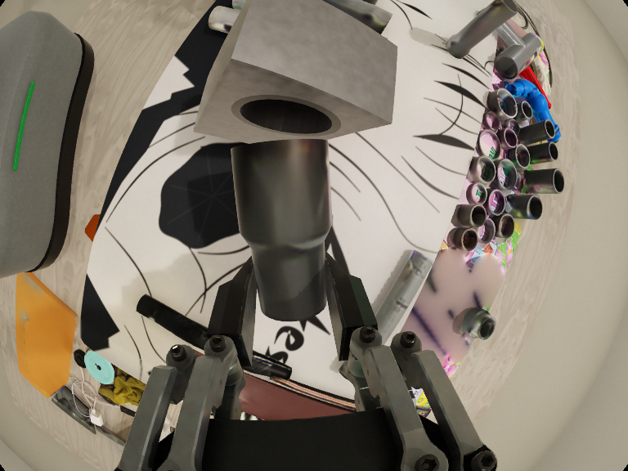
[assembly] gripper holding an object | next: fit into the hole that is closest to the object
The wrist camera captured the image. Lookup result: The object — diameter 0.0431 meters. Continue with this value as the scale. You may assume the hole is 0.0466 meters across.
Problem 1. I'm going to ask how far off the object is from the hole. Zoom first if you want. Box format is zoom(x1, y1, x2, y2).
zoom(150, 20, 510, 380)
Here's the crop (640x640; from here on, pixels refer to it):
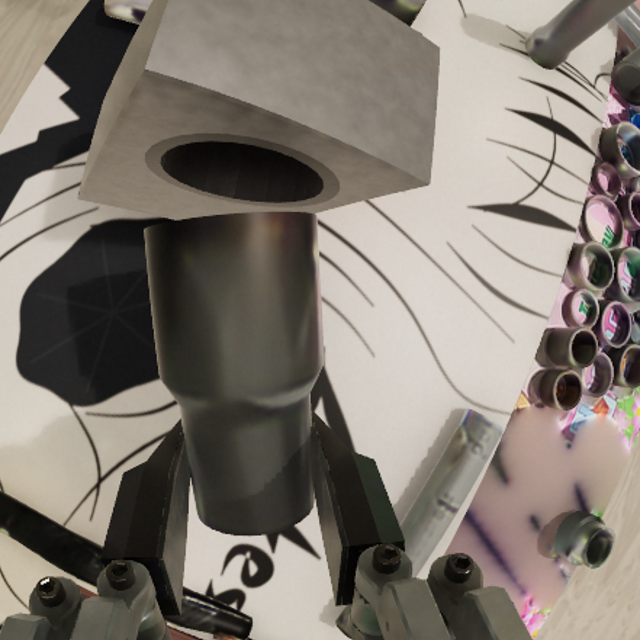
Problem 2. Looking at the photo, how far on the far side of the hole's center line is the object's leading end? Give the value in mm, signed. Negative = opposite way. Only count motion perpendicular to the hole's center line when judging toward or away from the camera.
-12.5
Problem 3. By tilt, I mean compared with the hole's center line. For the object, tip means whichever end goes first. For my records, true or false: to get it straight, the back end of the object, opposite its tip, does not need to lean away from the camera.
True
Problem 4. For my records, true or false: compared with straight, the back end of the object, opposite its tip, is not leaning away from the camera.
False
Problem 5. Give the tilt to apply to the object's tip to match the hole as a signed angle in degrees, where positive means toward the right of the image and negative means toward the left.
+14°
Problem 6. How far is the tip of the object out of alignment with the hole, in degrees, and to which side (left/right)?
14 degrees, left
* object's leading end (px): (230, 221)
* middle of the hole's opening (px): (241, 176)
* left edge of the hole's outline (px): (160, 164)
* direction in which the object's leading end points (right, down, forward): [-0.06, -0.96, -0.27]
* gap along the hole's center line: 17.1 mm
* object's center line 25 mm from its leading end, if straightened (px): (213, 319)
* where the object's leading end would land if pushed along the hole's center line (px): (242, 160)
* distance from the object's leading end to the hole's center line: 12.6 mm
